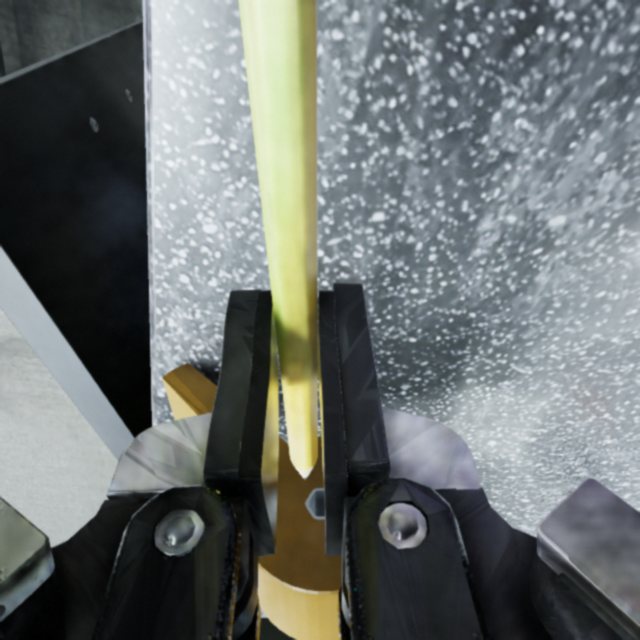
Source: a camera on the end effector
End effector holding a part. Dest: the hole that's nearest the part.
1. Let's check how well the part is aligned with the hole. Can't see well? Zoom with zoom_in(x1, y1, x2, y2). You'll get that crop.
zoom_in(230, 380, 390, 540)
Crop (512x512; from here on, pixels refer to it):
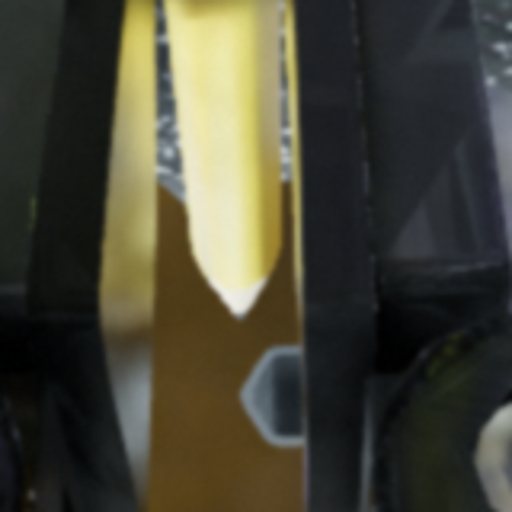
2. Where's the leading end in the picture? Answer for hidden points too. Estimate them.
(240, 317)
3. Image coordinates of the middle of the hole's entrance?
(300, 394)
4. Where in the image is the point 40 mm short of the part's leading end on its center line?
(228, 109)
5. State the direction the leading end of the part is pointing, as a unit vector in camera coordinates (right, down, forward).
[0.00, 0.63, 0.78]
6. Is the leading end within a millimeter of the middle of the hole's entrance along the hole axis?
no
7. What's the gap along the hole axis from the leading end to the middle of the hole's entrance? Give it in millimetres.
6 mm
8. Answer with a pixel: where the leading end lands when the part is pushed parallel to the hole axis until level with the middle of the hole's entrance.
(243, 354)
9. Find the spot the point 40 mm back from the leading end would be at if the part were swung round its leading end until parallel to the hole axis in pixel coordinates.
(222, 5)
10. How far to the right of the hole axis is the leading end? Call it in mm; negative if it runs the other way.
-5
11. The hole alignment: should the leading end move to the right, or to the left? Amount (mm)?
right, 5 mm
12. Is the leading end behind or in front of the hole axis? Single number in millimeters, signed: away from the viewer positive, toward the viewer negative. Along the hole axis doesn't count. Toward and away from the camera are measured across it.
4
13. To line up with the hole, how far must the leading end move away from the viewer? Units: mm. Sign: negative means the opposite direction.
-4
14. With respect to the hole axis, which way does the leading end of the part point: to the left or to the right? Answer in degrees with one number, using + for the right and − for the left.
-0.4
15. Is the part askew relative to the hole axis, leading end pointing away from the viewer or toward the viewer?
away
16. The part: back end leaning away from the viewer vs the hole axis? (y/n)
no
